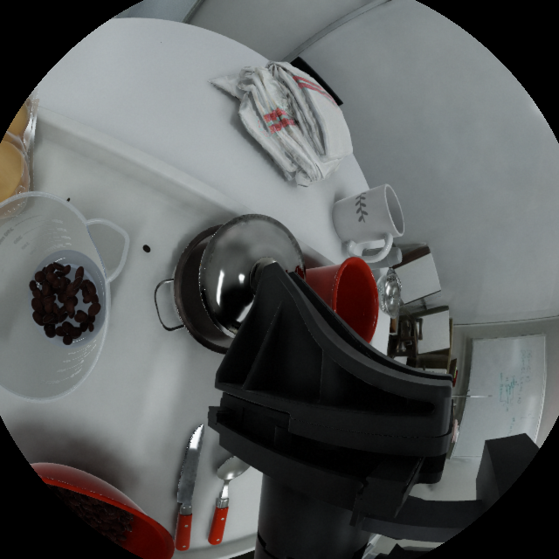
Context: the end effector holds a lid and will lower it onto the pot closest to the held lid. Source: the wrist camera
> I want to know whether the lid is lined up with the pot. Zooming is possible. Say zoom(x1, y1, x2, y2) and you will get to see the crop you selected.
zoom(110, 160, 400, 450)
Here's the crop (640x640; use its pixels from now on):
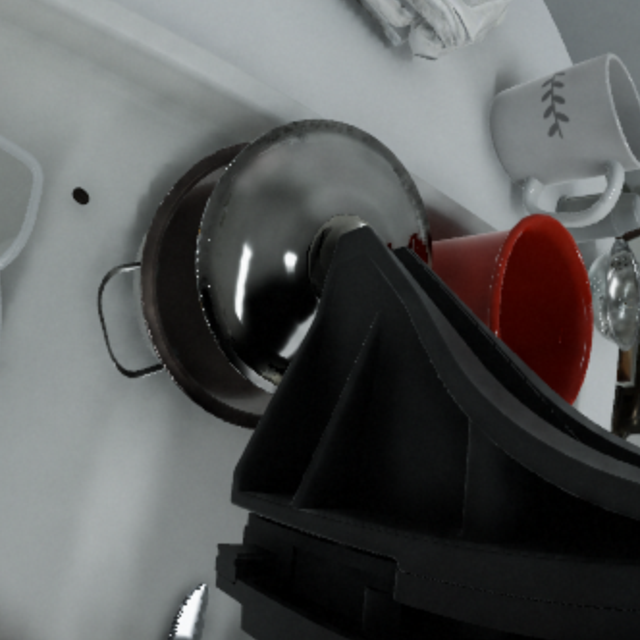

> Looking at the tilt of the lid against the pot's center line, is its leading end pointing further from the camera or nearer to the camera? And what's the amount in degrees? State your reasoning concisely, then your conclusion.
Leading end at (333, 262)
10 mm back along its center line: (352, 263)
If it were straight, that would be at (352, 259)
The difference has a component of 0.6 px nearer to the camera
At about 2.56 px/mm, that's 0.6 / 2.56 = 0.2 mm
Its tail end leans asin(0.2 / 10) = 1° that way, so its leading end points further from the camera
Answer: 1° further

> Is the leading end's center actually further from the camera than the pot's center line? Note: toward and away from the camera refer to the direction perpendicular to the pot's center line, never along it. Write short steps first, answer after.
Leading end at (333, 262), pot at (285, 284)
Gap along the axis ≈ 14.9 mm
Pushed straight on, it lands at (307, 266)
Its miss has a component of 24.3 px further from the camera
Scale that way ≈ 2.49 px/mm
Offset = 24.3 / 2.49 = 9.8 mm
Answer: Yes

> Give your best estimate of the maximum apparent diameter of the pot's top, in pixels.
291

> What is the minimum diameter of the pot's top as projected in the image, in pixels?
252

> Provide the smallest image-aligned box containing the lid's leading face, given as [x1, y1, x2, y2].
[195, 119, 431, 402]

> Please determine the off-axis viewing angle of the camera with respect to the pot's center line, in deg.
31

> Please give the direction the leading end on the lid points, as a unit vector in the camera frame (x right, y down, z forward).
[-0.65, -0.03, 0.76]

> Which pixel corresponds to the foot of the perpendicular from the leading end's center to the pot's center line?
(310, 281)
